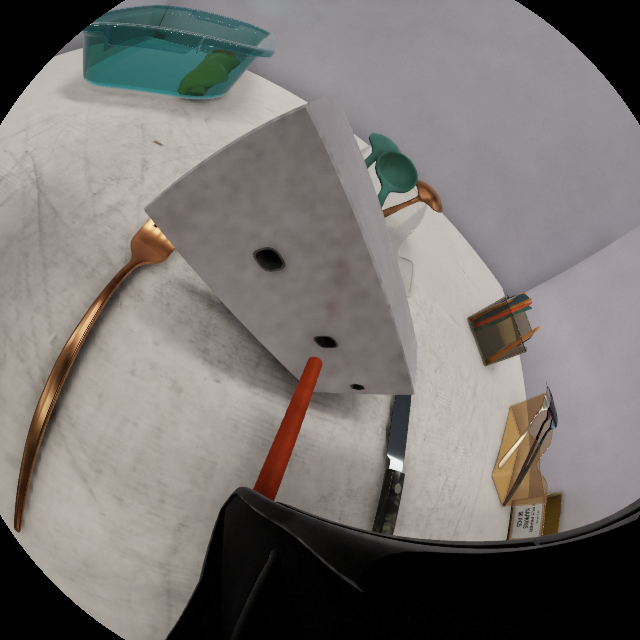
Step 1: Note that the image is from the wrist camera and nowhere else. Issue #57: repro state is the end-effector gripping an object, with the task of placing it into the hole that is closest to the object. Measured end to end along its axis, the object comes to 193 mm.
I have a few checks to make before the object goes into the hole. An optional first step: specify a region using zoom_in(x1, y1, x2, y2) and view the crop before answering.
zoom_in(240, 300, 420, 480)
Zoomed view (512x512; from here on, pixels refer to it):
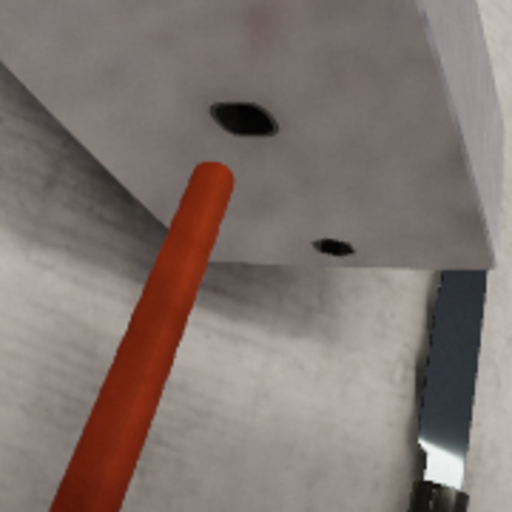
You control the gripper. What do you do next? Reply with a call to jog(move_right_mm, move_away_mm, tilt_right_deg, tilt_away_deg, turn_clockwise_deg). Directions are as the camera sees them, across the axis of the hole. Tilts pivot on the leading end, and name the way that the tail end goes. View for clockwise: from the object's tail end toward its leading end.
jog(1.7, 3.1, 5, 4, 0)
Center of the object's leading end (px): (217, 169)
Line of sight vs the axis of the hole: 59 degrees
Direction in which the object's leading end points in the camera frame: [0.30, -0.73, 0.62]
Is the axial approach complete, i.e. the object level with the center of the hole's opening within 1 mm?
No
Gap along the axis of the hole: 9.7 mm
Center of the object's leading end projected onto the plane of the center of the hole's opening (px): (235, 104)
